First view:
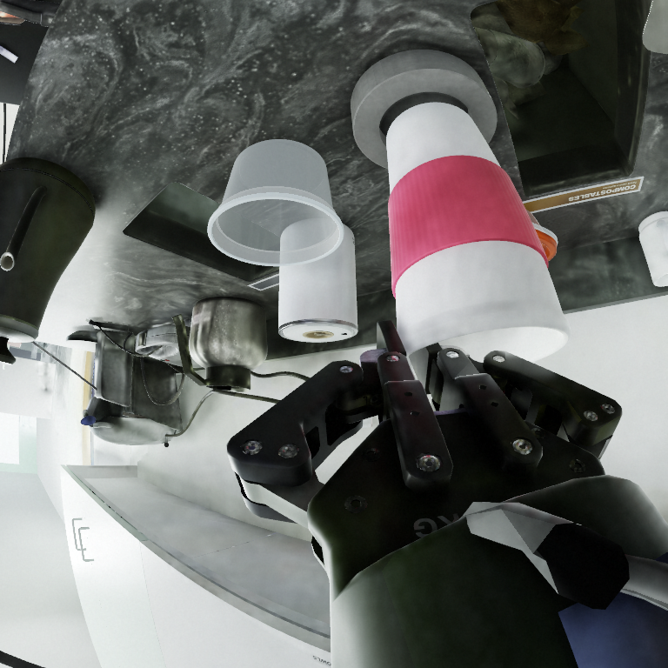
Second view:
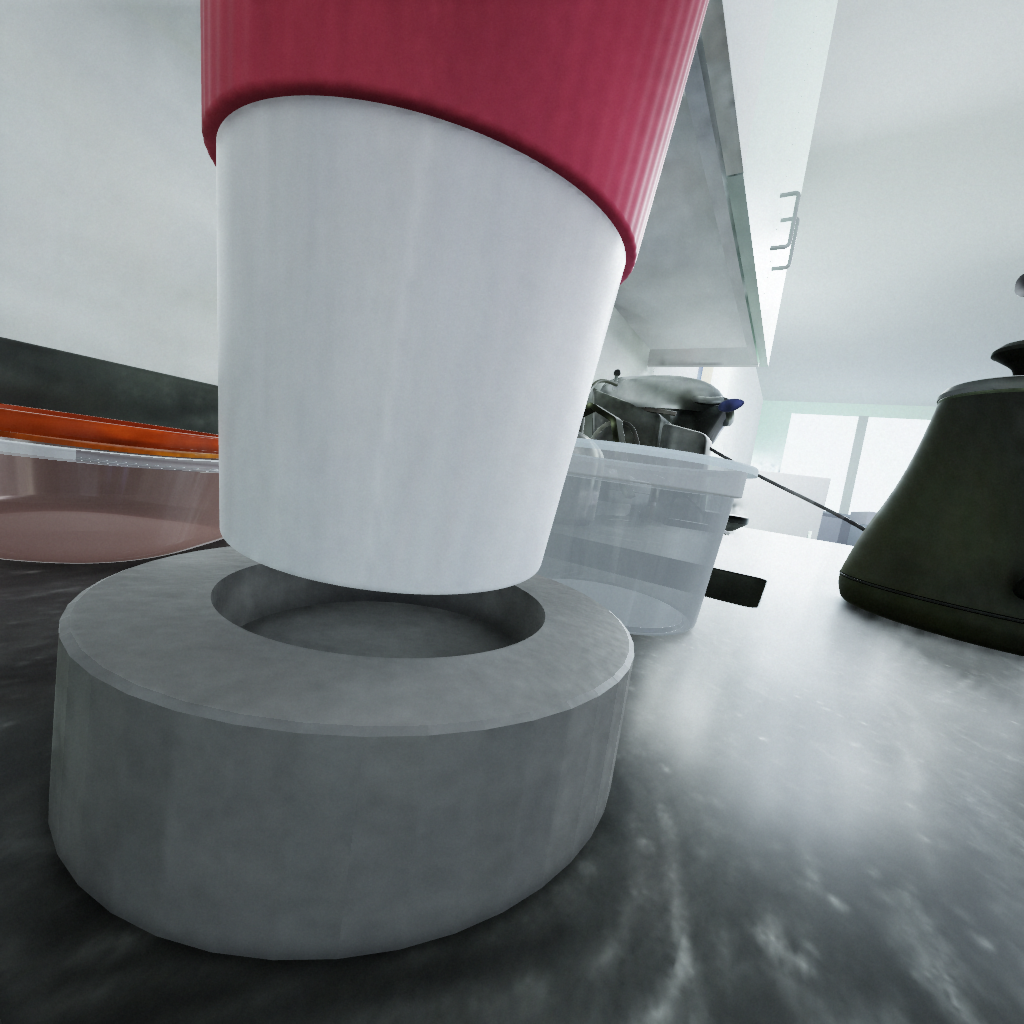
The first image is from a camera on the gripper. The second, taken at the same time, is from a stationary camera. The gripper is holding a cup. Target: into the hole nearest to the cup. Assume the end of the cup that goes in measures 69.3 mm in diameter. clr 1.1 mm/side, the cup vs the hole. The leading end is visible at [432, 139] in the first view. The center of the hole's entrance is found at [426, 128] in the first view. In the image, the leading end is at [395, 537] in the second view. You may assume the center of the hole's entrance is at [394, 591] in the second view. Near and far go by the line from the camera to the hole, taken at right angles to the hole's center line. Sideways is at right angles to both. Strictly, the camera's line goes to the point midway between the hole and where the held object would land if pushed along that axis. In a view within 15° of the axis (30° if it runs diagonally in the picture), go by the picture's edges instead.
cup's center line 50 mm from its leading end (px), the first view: [447, 187]
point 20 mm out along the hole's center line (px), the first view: [431, 146]
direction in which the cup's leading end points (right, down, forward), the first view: [-0.02, -0.94, 0.33]
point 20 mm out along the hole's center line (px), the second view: [405, 507]
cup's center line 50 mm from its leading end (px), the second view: [428, 308]
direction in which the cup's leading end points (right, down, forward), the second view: [-0.18, 0.97, 0.17]
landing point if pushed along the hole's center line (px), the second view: [388, 592]
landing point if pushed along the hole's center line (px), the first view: [428, 128]
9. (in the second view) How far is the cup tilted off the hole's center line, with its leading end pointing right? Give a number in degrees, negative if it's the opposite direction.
-1
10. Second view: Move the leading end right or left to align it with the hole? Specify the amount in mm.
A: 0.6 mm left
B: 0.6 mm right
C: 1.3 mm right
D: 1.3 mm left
C
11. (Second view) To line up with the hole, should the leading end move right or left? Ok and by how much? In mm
right, 1.3 mm
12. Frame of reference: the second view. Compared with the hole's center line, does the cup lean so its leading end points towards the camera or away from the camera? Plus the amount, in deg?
away, 5 degrees
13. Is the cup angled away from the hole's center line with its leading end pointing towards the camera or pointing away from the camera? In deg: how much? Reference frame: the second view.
away, 5 degrees
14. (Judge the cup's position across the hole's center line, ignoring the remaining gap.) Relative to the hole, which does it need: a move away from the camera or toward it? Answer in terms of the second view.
away
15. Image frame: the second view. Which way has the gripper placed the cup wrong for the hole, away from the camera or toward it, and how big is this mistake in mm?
Toward the camera, 1.3 mm.
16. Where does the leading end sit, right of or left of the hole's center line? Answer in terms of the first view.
right
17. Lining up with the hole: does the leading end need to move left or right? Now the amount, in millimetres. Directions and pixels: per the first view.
left, 1.8 mm
